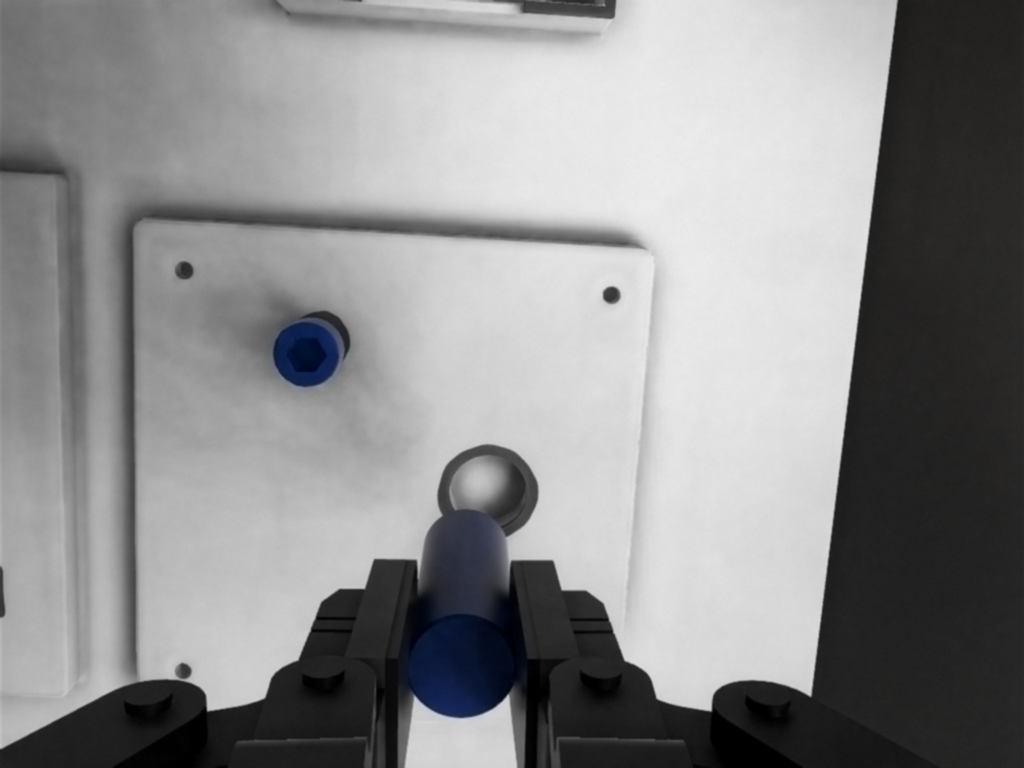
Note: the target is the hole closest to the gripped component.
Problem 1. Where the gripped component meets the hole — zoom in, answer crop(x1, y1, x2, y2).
crop(210, 370, 570, 730)
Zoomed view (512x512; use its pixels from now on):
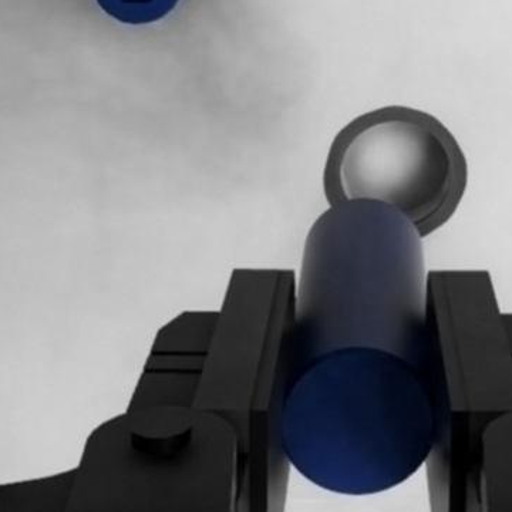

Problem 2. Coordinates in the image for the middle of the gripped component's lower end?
x=363, y=254

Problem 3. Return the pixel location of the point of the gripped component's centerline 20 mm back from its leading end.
x=361, y=311

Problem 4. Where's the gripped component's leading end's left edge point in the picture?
x=303, y=253

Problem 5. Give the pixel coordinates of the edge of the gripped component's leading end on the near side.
x=364, y=196

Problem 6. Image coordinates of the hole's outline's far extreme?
x=394, y=228

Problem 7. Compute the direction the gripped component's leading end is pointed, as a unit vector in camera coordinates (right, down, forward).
[-0.03, -0.19, 0.98]

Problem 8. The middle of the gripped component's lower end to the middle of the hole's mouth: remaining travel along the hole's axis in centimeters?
2.7 cm

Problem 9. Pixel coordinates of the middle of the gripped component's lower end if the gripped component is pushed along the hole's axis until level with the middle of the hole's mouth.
x=366, y=193

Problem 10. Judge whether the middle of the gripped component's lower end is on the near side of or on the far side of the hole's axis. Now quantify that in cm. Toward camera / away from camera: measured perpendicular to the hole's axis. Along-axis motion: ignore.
0.3 cm to the far side

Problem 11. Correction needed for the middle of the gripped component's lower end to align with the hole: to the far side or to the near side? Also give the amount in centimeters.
0.3 cm to the near side

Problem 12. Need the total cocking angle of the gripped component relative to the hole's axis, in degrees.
0.4
